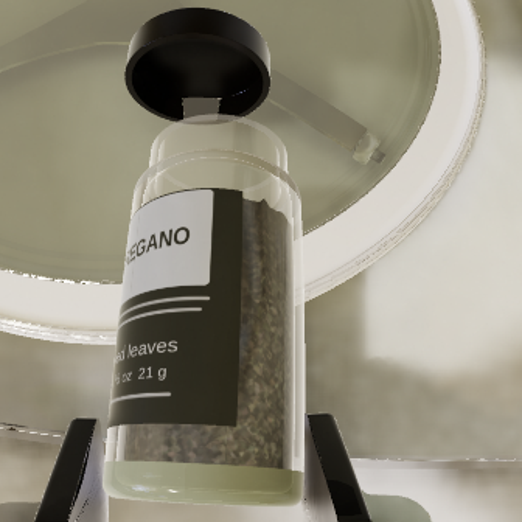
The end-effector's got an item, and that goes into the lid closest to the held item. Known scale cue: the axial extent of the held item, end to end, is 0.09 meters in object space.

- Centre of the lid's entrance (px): (197, 84)
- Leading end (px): (218, 158)
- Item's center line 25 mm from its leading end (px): (215, 238)
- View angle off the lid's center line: 50.1°
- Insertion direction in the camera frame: [0.06, -0.96, 0.29]
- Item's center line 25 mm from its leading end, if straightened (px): (214, 241)
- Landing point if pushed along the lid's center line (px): (222, 80)
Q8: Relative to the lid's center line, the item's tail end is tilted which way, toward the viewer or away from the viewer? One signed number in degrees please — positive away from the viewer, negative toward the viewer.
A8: -4.6
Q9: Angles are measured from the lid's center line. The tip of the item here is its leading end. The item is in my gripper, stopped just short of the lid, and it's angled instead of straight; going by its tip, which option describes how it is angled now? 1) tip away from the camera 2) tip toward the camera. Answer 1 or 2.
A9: 1
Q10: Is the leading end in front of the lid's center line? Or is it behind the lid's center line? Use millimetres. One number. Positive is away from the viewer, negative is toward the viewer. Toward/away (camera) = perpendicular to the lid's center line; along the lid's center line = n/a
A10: -2.4
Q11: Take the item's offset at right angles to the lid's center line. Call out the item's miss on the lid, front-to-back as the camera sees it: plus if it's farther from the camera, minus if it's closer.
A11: -2.4 mm
